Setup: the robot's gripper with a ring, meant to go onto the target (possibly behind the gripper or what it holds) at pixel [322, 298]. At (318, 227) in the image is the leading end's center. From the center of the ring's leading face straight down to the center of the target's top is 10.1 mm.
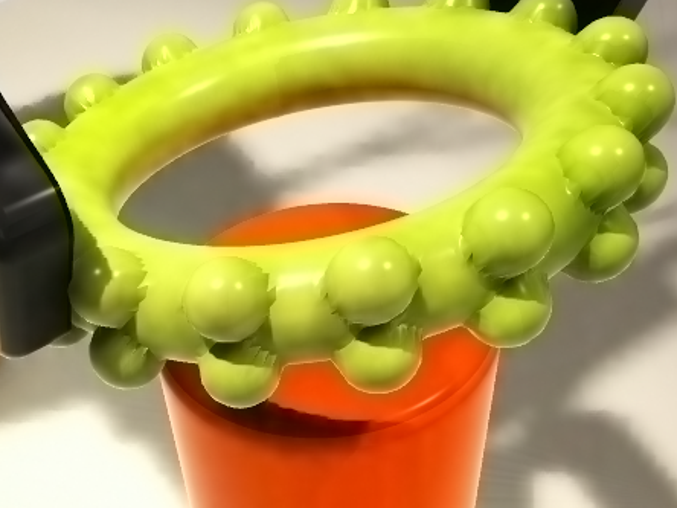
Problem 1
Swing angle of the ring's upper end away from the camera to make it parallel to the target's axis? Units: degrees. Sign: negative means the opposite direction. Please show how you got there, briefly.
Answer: Leading end at (318, 227)
10 mm back along its center line: (306, 140)
If it were straight, that would be at (315, 148)
The difference has a component of 10.7 px away from the camera
At about 5.87 px/mm, that's 10.7 / 5.87 = 1.8 mm
Its upper end leans asin(1.8 / 10) = 10° that way, so its leading end points towards the camera
=> -10

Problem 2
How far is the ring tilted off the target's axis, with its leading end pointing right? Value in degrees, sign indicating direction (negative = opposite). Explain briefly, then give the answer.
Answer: Leading end at (318, 227)
10 mm back along its center line: (306, 140)
If it were straight, that would be at (315, 148)
The difference has a component of 9.0 px left
At about 9.97 px/mm, that's 9.0 / 9.97 = 0.9 mm
Its upper end leans asin(0.9 / 10) = 5° that way, so its leading end points right
=> 5

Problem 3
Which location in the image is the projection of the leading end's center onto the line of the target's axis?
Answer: (319, 228)

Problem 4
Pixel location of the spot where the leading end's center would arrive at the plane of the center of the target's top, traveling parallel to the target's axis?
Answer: (321, 298)

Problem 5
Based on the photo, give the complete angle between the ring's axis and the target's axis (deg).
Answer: 12 degrees
